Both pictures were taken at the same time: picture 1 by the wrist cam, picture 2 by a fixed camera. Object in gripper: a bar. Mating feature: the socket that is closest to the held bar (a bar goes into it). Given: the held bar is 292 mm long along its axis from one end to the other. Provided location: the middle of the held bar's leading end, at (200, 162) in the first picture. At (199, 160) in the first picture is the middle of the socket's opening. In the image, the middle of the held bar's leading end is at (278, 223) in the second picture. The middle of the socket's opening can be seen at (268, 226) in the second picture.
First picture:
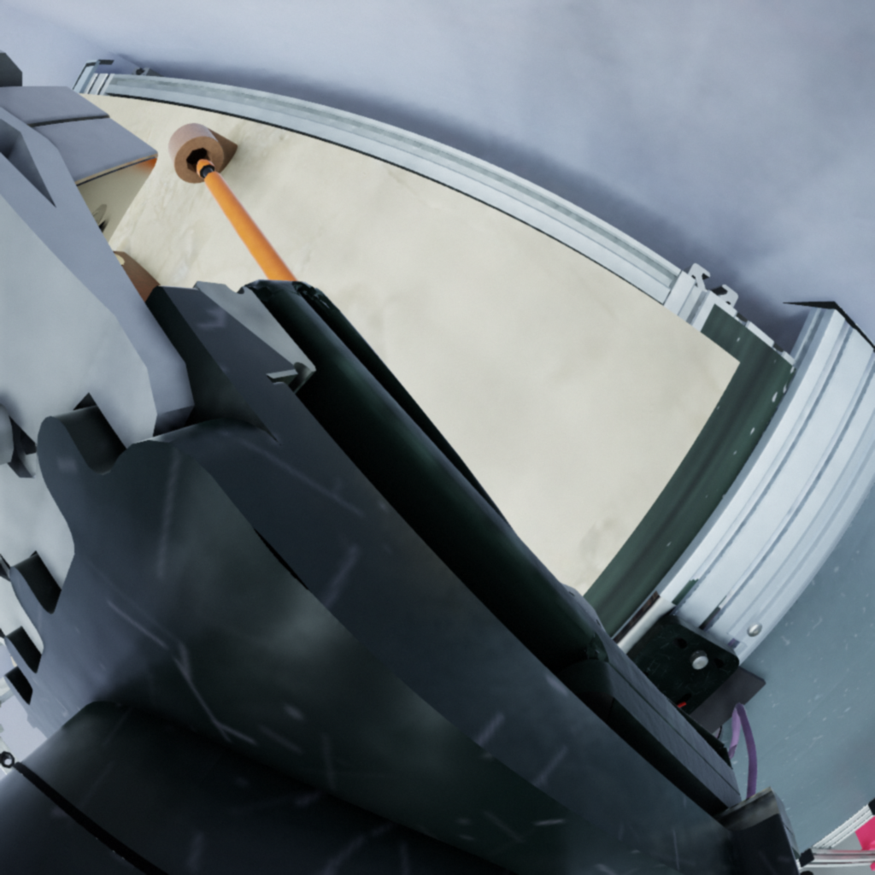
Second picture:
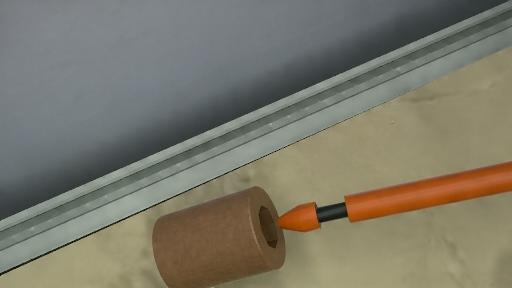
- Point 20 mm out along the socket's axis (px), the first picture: (204, 170)
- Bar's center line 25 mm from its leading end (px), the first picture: (212, 179)
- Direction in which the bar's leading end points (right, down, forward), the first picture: [-0.60, -0.77, 0.22]
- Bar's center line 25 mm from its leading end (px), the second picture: (350, 208)
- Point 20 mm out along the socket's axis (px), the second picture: (322, 211)
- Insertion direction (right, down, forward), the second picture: [-0.90, 0.31, 0.31]
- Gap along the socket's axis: 3.9 mm
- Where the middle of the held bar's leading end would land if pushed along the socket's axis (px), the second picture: (268, 226)
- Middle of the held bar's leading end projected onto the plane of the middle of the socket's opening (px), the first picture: (199, 160)
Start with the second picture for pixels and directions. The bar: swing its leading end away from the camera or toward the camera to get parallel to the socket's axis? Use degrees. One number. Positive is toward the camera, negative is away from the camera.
-8.4
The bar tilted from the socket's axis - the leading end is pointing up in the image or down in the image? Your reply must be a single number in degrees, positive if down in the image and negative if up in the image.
-4.8
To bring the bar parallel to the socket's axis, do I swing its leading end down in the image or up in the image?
Down
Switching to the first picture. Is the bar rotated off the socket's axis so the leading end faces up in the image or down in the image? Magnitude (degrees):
9.1° up
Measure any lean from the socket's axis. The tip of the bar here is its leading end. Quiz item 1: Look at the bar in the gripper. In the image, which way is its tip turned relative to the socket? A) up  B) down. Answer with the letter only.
A
